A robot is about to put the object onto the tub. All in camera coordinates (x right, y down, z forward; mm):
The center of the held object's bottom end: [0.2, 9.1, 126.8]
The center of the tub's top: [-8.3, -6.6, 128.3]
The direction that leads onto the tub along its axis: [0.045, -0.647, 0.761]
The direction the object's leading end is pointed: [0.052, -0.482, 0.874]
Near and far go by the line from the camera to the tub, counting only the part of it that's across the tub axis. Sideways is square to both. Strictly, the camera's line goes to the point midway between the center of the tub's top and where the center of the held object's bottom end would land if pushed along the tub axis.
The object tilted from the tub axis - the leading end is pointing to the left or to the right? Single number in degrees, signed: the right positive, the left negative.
2

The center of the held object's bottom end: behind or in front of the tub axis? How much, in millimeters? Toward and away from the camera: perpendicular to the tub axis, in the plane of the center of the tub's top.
behind, 10 mm

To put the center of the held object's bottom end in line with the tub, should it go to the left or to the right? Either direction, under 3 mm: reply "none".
left

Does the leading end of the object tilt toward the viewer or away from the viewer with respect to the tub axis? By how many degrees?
away, 11 degrees
